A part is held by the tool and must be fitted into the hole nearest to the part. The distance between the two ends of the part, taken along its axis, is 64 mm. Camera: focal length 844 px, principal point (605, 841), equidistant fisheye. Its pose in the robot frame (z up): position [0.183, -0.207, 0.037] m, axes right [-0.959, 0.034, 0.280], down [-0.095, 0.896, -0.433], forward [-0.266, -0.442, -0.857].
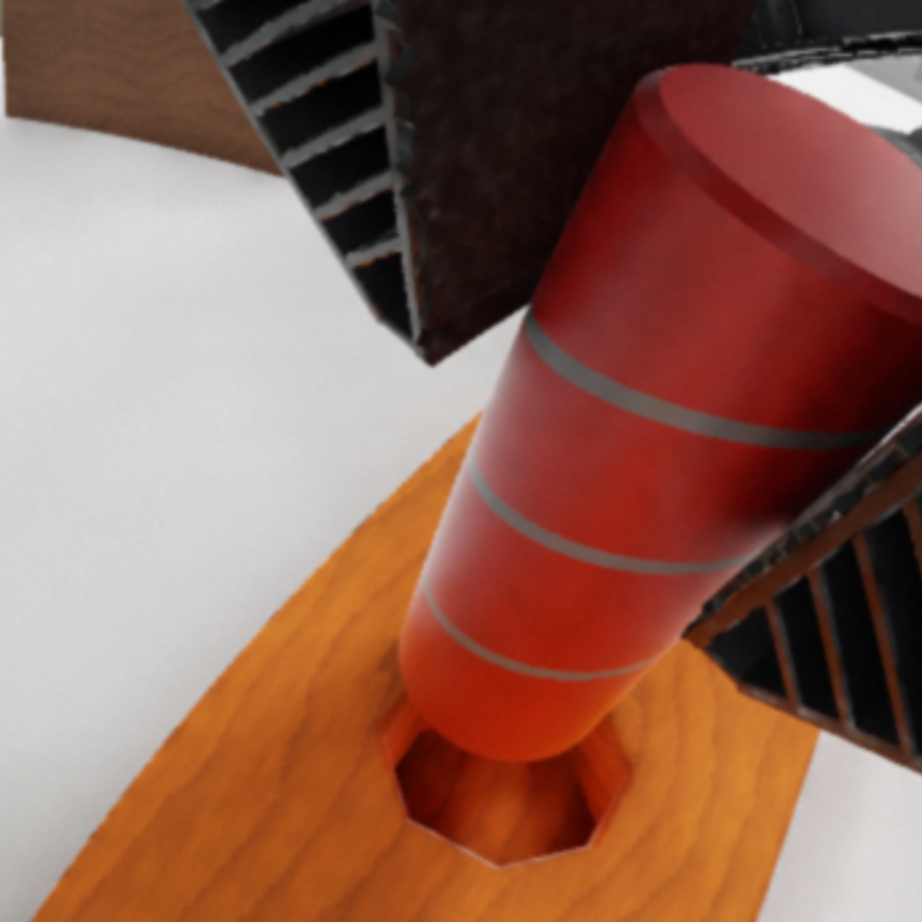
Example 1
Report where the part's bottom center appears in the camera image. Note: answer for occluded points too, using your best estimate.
(504, 663)
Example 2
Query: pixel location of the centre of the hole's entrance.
(509, 749)
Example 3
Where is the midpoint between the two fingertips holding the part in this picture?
(688, 384)
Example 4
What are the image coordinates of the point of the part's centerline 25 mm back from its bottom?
(585, 536)
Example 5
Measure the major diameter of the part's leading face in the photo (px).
215
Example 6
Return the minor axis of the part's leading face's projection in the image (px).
185
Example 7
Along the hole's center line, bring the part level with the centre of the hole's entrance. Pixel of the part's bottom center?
(497, 686)
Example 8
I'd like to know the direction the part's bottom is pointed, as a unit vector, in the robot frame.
[0.10, -0.18, -0.98]
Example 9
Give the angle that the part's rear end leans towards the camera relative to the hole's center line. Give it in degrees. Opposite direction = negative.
+9
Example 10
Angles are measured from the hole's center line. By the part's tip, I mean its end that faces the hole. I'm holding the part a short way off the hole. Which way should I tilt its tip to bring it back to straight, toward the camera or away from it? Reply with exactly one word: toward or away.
toward
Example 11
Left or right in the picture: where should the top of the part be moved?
Left
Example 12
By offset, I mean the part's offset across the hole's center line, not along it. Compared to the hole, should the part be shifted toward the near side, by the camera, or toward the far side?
Toward the near side, 8 mm.
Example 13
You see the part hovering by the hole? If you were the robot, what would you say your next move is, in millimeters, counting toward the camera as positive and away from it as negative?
+8 mm
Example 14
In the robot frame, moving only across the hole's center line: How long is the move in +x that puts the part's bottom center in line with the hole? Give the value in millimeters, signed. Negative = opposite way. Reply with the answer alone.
-2
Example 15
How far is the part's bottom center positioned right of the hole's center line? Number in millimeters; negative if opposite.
-3
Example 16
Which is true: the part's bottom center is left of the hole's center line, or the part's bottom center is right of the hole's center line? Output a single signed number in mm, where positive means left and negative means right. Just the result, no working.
+3
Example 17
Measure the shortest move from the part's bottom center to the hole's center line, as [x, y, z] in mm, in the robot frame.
[-1.6, 8.3, 0.0]
